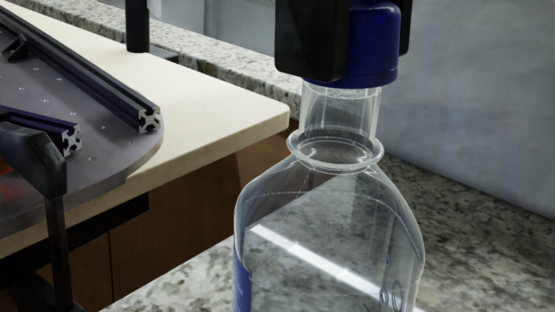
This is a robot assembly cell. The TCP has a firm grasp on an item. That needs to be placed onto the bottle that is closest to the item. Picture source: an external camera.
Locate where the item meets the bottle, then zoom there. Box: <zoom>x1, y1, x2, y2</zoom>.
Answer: <zoom>240, 0, 430, 190</zoom>
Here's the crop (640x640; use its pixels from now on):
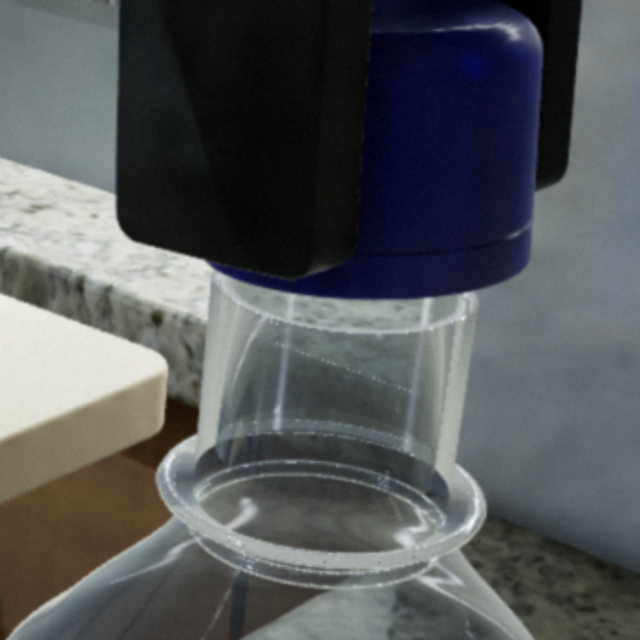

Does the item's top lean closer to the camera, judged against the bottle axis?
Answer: no

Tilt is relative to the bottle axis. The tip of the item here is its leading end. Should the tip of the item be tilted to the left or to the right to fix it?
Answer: The tip should be tilted to the left.

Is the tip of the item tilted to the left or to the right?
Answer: The tip is tilted to the right.

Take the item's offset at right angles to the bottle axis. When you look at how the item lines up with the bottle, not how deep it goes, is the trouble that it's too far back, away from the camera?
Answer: No

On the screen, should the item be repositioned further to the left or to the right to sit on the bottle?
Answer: It should be repositioned further to the left.

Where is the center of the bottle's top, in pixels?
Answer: [344, 288]

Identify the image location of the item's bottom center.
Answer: [362, 252]

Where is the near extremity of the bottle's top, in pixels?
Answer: [338, 335]

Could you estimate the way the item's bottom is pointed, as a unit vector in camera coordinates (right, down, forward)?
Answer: [0.00, 0.92, 0.40]

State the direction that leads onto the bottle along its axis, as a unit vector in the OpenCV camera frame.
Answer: [-0.06, 0.89, 0.44]

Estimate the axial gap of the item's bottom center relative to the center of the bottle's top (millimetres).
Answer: 4.2 mm

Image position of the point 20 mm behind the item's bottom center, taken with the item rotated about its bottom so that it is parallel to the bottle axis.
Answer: [388, 37]

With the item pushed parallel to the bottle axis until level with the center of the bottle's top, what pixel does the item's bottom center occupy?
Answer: [357, 295]

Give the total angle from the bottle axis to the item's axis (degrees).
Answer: 5 deg
